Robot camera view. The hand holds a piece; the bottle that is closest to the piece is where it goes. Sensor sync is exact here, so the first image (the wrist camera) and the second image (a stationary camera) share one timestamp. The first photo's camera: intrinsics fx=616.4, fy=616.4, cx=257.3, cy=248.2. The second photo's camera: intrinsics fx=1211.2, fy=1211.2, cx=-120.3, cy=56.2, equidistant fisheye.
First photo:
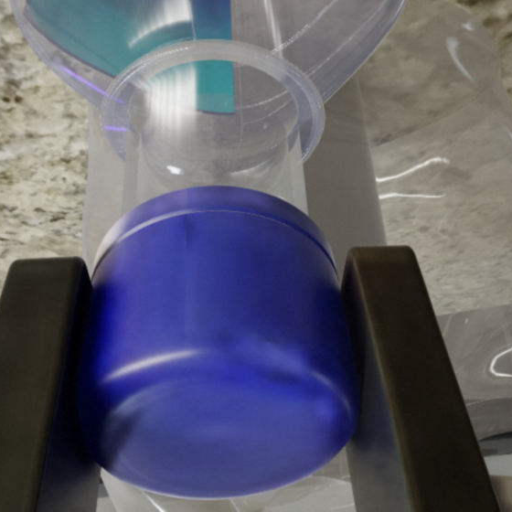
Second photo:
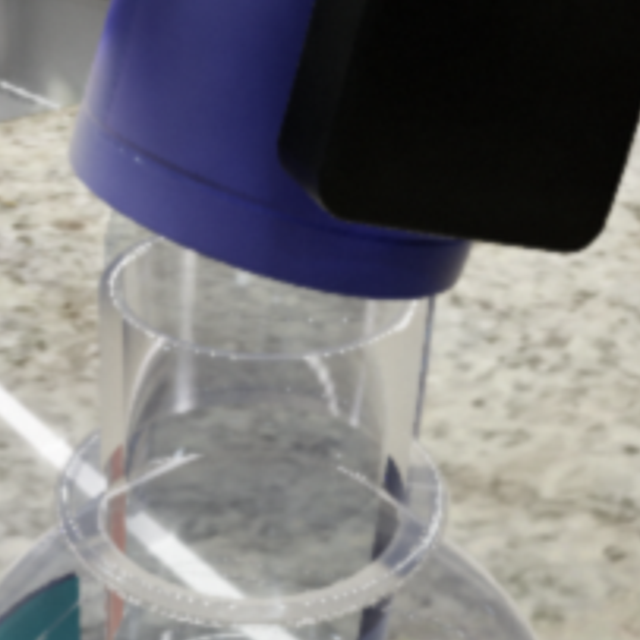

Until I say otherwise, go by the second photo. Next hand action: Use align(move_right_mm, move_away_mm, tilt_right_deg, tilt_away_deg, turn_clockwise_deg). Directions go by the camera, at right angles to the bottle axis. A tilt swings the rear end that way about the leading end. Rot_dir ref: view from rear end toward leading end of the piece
align(0.1, 0.0, -16, -6, 0)
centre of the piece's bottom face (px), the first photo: (215,279)
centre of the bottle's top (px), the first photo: (215,239)
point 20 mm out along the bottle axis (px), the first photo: (218,384)
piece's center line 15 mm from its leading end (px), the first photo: (218,375)
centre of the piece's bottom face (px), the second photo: (265,208)
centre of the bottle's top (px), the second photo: (264,283)
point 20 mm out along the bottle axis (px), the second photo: (269,23)
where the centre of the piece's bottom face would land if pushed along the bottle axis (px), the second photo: (263,282)
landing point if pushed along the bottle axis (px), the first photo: (215,239)
